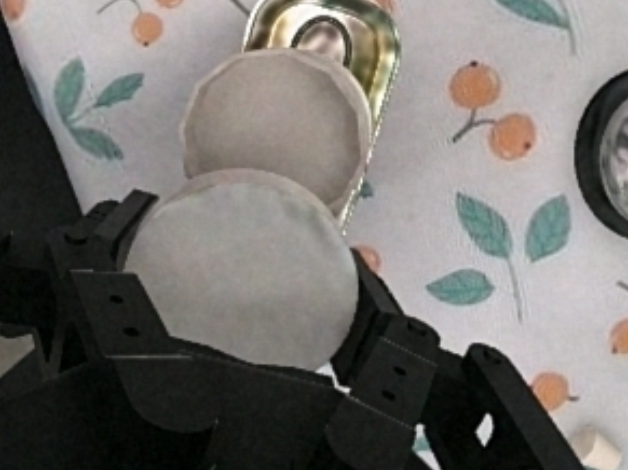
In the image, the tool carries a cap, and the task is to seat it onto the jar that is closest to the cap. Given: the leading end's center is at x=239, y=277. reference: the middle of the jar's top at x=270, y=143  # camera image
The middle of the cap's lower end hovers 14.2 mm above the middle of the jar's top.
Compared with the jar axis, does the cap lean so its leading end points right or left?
Left
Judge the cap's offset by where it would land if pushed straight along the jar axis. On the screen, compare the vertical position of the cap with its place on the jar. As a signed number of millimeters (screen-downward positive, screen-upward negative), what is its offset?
+31 mm
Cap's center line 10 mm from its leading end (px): x=240, y=294
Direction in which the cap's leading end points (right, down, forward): [0.07, -0.38, 0.92]
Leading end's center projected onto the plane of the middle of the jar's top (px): x=251, y=259
